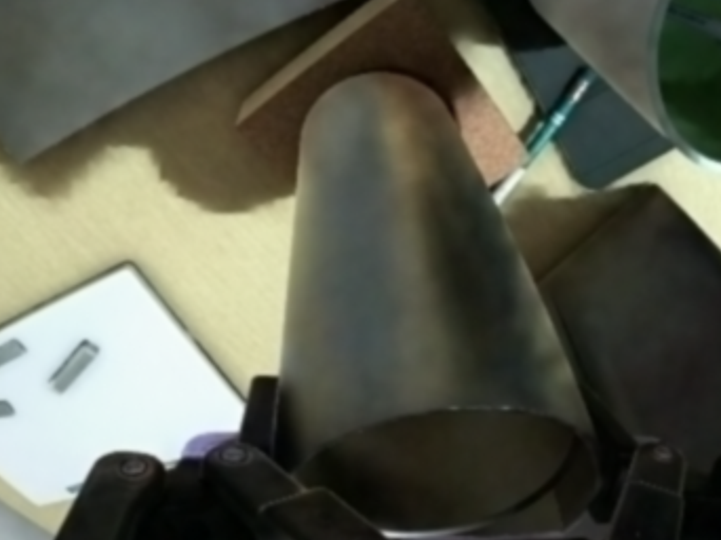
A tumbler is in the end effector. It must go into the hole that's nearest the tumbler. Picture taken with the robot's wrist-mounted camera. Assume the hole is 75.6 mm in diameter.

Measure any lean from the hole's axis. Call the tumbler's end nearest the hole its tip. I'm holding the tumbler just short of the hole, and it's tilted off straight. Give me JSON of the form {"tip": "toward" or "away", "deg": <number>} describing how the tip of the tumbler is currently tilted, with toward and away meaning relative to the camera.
{"tip": "toward", "deg": 2}

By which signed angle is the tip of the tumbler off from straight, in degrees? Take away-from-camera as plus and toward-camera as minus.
-2°
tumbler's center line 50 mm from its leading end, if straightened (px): (388, 195)
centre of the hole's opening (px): (387, 137)
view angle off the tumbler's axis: 26 degrees

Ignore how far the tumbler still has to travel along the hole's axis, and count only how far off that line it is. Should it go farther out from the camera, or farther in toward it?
Farther out from the camera, 7.5 mm.
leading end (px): (378, 143)
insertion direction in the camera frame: [0.05, -0.64, 0.76]
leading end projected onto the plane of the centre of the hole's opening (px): (374, 126)

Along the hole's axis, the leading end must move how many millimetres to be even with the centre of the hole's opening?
Hard to tell from this far: probably 15 to 48 mm. A closer look would help.
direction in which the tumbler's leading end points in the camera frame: [0.04, -0.66, 0.75]

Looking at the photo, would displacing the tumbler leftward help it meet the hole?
No
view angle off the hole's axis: 24 degrees
